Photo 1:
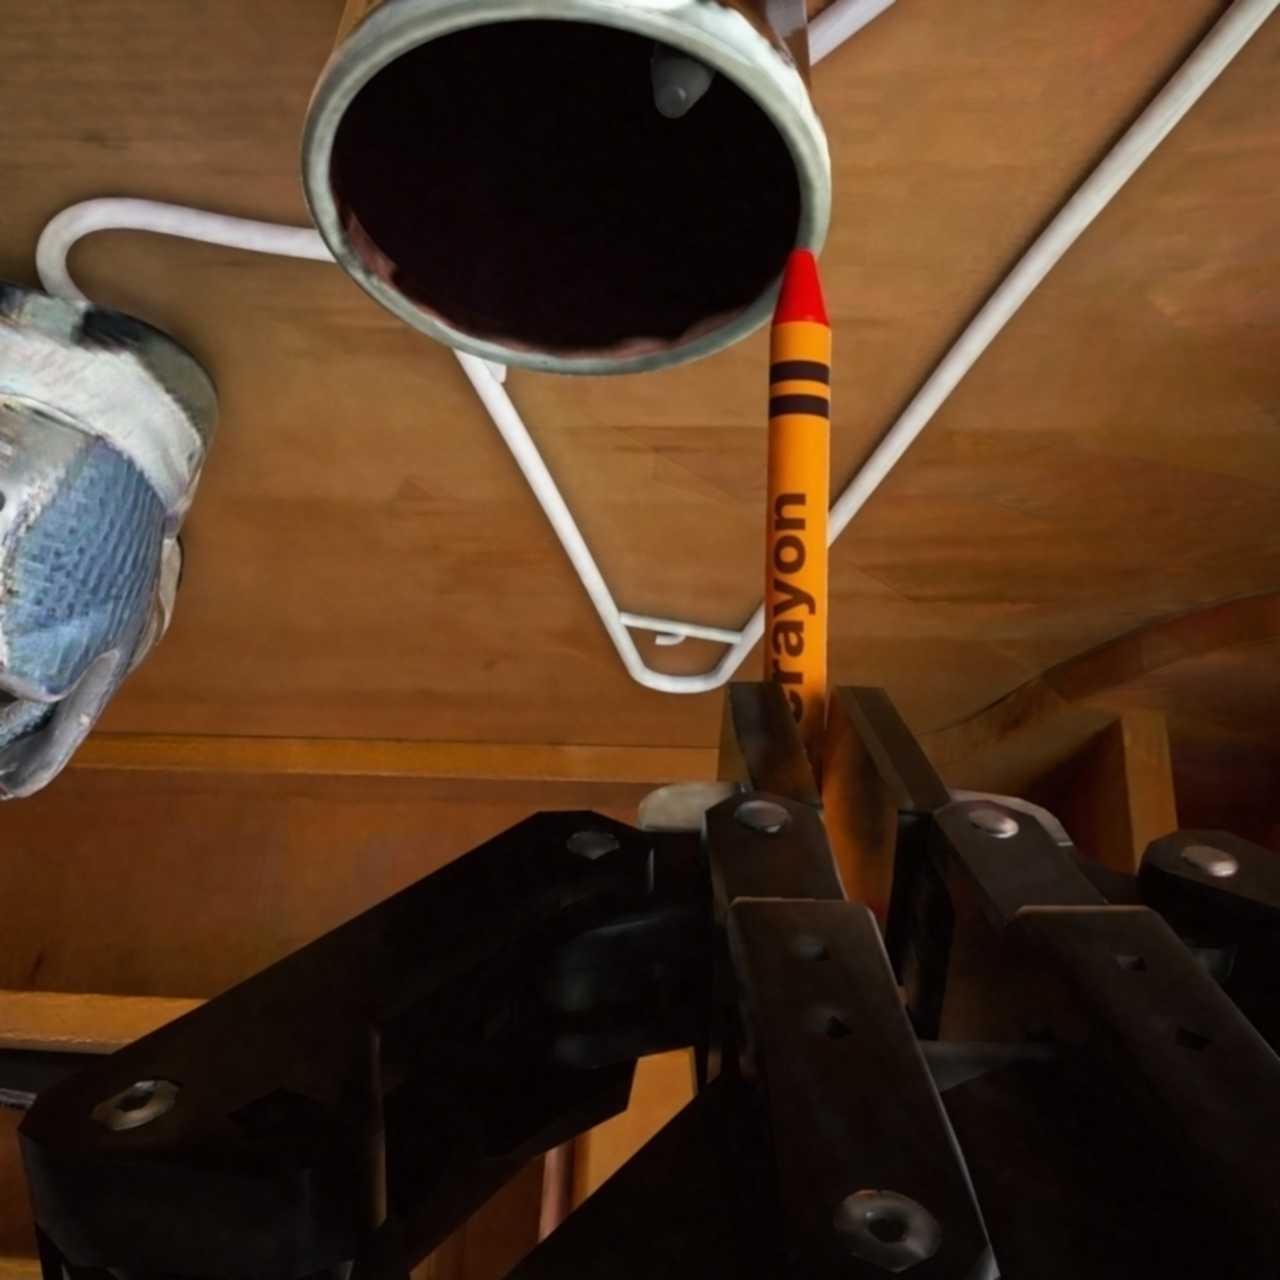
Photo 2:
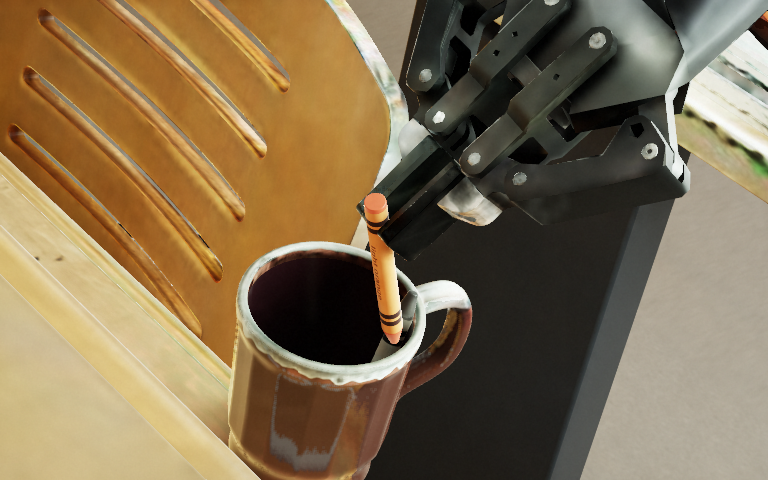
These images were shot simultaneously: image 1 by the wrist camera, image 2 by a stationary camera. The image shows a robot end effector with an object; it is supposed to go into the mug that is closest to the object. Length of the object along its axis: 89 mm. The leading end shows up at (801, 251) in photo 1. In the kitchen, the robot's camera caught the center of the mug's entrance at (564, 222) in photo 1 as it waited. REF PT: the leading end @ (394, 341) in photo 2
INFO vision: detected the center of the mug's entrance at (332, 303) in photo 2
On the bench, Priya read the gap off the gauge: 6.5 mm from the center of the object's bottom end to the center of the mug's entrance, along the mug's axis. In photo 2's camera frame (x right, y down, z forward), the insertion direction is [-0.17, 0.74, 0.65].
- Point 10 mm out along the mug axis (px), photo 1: (558, 278)
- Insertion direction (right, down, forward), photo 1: [0.06, -0.91, 0.42]
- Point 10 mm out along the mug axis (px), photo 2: (336, 284)
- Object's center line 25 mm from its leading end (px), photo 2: (389, 304)
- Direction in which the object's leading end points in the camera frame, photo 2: [0.08, 0.58, 0.81]
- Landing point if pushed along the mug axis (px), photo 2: (391, 353)
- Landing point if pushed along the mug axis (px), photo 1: (801, 215)
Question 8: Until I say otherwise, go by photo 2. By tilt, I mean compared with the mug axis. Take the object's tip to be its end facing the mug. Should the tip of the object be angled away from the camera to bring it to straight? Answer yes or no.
no
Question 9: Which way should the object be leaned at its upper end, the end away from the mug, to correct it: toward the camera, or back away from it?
Back away from it
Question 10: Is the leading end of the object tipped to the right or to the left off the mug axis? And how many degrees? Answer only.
Right, 12.1 degrees
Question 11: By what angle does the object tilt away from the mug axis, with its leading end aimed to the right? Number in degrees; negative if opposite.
12.1
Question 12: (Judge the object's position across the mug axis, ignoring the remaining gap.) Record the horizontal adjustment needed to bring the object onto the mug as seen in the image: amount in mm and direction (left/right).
26.5 mm left
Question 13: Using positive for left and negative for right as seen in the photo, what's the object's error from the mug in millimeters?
-26.5 mm
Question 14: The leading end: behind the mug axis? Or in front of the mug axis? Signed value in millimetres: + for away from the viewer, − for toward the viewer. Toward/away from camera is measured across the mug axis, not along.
-20.2
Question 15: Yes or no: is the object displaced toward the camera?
Yes
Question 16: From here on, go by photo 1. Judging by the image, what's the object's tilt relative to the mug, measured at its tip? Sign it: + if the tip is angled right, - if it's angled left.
-1.6°
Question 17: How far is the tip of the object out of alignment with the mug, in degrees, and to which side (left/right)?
1.6 degrees, left
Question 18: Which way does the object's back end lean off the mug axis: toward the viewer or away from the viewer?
Away
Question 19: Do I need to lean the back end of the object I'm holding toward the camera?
Yes.
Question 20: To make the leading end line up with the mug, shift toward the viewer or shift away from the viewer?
Away
